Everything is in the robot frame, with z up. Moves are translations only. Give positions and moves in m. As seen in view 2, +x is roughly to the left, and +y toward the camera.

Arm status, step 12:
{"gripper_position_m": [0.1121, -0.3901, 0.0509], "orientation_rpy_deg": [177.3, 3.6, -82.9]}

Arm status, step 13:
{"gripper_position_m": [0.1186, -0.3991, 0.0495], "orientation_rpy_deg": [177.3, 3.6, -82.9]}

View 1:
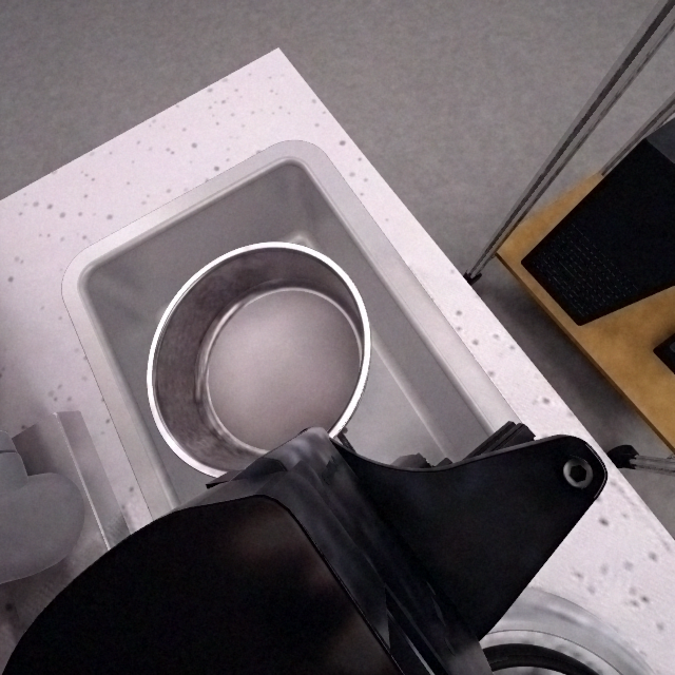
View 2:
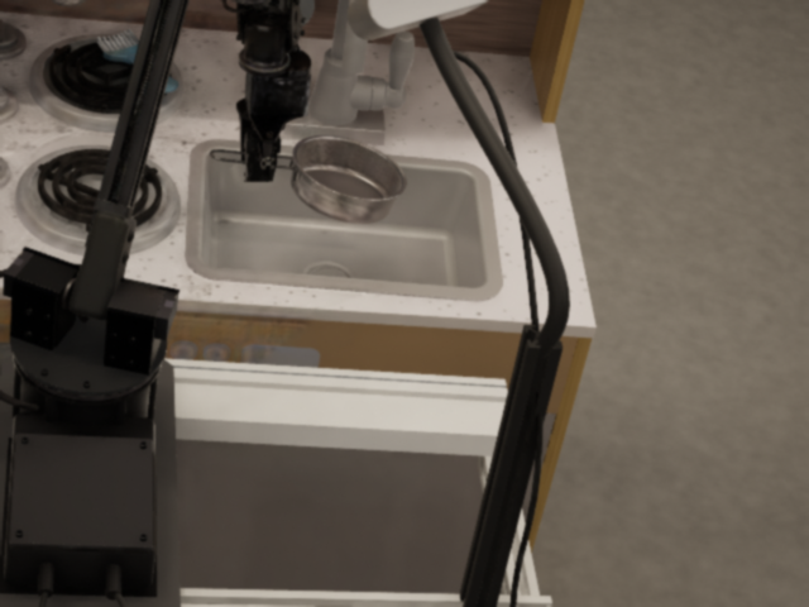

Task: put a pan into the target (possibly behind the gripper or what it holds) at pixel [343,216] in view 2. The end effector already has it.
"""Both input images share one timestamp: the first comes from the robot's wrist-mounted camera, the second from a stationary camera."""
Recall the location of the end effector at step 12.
[0.1121, -0.3901, 0.0509]
